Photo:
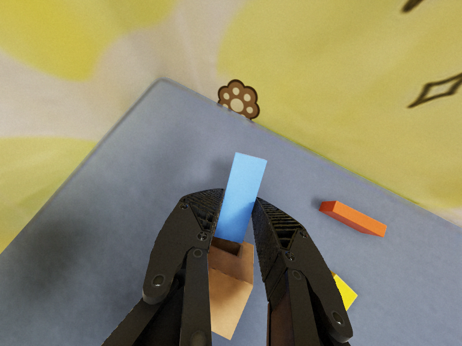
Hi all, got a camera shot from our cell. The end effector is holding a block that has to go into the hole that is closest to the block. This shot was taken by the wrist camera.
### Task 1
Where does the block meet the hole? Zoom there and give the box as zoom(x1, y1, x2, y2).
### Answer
zoom(160, 120, 320, 280)
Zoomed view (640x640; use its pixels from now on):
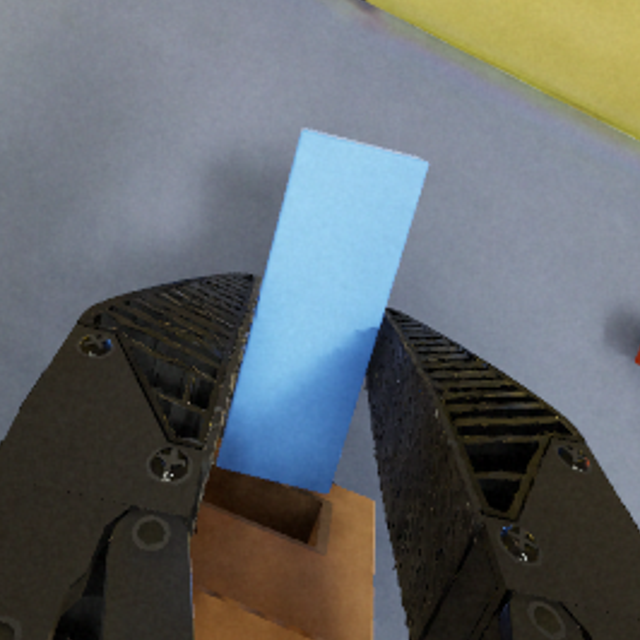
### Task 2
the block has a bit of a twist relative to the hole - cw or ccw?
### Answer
ccw
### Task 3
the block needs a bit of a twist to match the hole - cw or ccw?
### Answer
cw
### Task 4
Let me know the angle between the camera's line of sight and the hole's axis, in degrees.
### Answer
52.4°
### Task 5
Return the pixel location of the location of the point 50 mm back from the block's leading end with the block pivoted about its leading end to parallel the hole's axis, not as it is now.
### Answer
[336, 284]
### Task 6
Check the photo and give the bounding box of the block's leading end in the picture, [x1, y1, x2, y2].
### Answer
[214, 434, 329, 496]
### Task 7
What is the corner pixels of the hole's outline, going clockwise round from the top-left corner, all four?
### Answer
[213, 457], [323, 502], [316, 547], [193, 496]
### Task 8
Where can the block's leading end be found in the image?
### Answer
[273, 464]
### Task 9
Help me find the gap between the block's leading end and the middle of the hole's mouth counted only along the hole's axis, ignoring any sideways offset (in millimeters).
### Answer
5 mm
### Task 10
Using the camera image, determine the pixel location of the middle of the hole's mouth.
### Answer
[261, 499]
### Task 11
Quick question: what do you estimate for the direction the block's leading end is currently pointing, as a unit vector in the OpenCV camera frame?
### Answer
[-0.24, 0.95, 0.19]
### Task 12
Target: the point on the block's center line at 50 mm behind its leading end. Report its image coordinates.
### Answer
[324, 281]
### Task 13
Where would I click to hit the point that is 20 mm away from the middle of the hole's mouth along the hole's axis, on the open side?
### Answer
[285, 428]
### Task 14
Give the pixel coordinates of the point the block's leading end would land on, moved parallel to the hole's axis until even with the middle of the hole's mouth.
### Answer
[267, 480]
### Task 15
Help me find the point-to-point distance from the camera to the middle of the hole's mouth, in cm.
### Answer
15.2 cm
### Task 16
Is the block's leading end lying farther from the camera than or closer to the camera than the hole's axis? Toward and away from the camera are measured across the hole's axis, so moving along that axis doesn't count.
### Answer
farther
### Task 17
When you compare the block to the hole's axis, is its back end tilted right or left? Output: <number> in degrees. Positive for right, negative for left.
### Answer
-3.4
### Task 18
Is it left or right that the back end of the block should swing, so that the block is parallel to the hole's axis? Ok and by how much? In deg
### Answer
right, 3.4°
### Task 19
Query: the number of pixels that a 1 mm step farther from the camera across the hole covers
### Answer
2.8
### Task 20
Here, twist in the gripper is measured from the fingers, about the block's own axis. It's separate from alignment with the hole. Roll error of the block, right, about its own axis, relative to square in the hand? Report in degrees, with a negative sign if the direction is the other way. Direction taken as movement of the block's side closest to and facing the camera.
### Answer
-2.2
